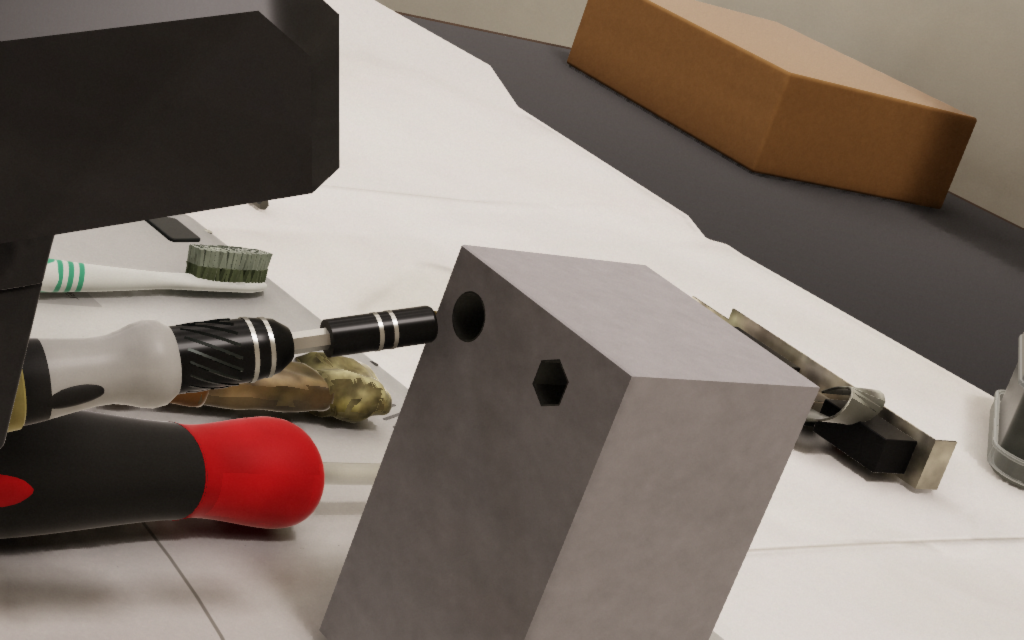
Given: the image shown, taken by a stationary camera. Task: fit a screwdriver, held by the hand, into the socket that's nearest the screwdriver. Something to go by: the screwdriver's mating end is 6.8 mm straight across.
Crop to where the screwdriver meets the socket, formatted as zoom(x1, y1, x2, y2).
zoom(250, 160, 500, 410)
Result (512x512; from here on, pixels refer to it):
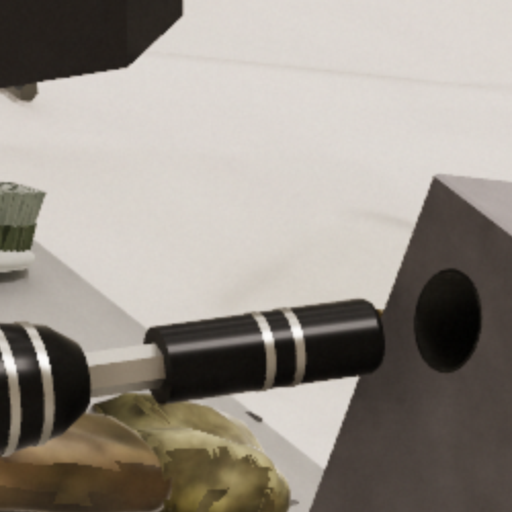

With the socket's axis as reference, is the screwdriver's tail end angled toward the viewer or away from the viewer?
away

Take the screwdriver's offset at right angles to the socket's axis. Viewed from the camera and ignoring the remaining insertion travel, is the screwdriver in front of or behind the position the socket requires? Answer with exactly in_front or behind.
behind

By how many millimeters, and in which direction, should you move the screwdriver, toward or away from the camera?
0.9 mm toward the camera

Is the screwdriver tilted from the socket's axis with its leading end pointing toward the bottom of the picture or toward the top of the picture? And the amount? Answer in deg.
12 degrees up

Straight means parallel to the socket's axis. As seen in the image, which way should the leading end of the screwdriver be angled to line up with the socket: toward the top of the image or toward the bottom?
bottom
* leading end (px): (370, 335)
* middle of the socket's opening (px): (447, 320)
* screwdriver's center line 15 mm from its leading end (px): (207, 358)
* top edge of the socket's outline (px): (451, 272)
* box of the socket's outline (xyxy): [416, 272, 479, 369]
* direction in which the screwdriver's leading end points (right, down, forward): [0.89, -0.13, 0.43]
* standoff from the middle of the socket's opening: 7.7 mm
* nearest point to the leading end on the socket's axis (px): (378, 315)
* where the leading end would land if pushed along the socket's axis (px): (439, 340)
